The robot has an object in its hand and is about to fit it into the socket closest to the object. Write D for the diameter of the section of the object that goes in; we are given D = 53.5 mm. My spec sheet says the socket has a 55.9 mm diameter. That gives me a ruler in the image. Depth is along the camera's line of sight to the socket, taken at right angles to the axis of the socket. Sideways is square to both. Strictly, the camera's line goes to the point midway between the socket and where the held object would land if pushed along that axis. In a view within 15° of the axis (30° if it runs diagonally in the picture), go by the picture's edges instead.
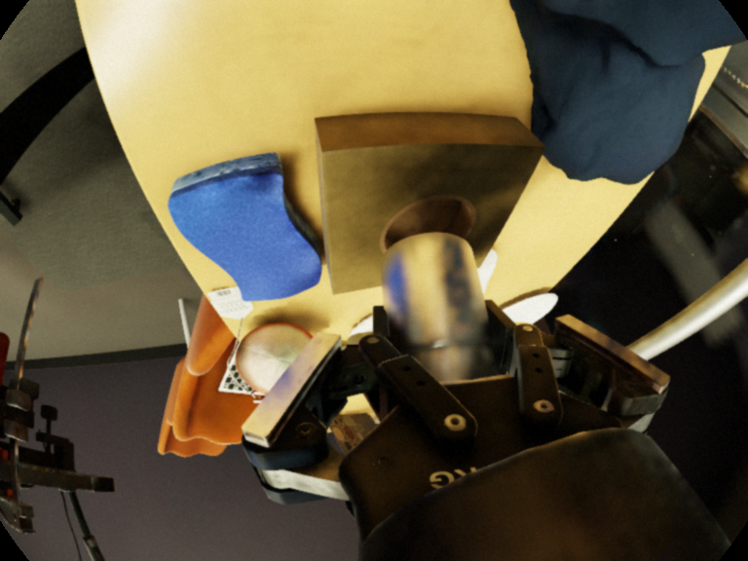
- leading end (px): [425, 252]
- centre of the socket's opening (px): [429, 232]
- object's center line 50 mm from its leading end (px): [438, 338]
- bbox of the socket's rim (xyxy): [384, 198, 471, 260]
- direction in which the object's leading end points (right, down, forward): [-0.08, -0.92, 0.38]
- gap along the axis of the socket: 12.2 mm
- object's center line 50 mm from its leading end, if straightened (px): [456, 331]
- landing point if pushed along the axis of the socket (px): [418, 236]

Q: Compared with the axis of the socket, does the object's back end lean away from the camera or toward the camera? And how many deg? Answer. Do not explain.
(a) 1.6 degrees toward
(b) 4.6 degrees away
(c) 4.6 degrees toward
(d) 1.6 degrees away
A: b

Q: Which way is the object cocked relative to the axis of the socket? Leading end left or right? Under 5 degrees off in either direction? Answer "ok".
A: right

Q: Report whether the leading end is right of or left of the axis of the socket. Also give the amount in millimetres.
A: left, 7.0 mm
